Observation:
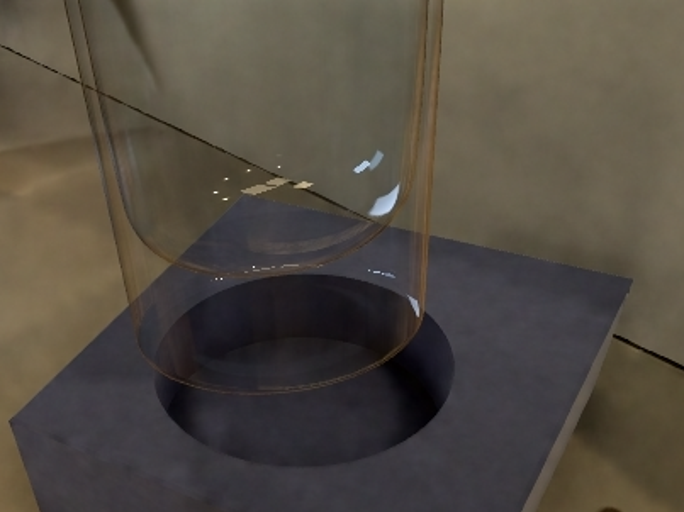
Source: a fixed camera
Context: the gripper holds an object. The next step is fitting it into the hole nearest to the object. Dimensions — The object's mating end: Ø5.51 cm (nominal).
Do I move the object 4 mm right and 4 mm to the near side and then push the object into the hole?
Not yet. Swing the object's upper end 4 deg right and 10 deg to the near side, pivoting on its lower end. Then make that move, and guide it straight in.
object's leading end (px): x=276, y=324
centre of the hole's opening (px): x=299, y=359
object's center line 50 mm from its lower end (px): x=254, y=39
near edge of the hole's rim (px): x=300, y=467
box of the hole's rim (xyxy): [153, 274, 454, 466]
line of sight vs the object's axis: 63 deg
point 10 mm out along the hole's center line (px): x=300, y=317
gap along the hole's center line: 6 mm
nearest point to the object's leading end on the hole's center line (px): x=299, y=336
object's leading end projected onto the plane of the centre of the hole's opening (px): x=276, y=347
